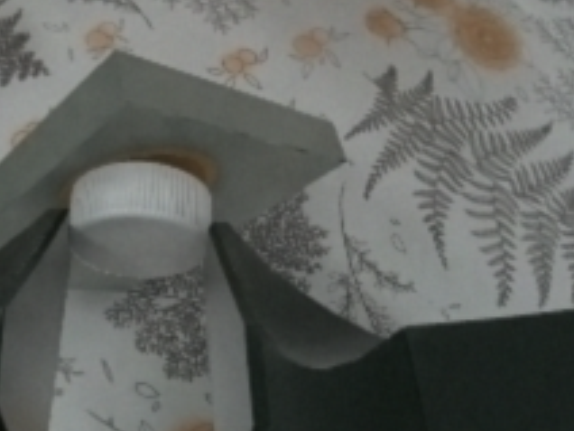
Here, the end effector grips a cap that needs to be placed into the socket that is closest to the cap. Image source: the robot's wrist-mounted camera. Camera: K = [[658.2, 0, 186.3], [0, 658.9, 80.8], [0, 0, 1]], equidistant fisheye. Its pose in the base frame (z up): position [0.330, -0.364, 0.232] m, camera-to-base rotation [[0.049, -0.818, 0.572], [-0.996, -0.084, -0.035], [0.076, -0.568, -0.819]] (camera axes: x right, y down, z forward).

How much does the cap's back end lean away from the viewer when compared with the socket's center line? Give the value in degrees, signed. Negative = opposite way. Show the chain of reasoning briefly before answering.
Leading end at (141,200)
10 mm back along its center line: (139,238)
If it were straight, that would be at (149,239)
The difference has a component of 2.2 px toward the viewer
At about 1.52 px/mm, that's 2.2 / 1.52 = 1.4 mm
Its back end leans asin(1.4 / 10) = 8° that way, so its leading end points away from the viewer
=> -8

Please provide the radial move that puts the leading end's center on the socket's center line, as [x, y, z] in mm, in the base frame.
[0.1, -0.4, -3.1]

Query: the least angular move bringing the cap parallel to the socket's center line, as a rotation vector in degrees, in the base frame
[2, -7, 13]

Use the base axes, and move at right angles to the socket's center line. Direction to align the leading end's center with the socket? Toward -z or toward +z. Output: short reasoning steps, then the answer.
Move to the right ≈ 0.1 mm, along [0.26, -0.96, 0.10]
Move away from the viewer ≈ 3.2 mm, along [0.03, -0.09, -1.00]
z: 0.1 × 0.1 + 3.2 × -1.0 = -3.2 mm
=> -z

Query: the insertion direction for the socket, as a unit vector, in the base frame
[0.96, 0.26, 0.00]

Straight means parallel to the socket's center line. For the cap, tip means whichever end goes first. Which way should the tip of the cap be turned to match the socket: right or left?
Left

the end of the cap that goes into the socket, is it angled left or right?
right

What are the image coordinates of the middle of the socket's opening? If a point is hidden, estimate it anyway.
(139,189)

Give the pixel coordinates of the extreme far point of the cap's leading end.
(146,234)

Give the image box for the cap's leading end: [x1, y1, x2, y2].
[71, 161, 210, 233]

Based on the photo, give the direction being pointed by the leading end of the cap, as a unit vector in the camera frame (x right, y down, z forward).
[0.01, -0.75, 0.67]

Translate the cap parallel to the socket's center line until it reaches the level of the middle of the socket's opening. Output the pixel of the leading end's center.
(137,183)

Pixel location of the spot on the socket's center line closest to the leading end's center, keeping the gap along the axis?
(142,206)
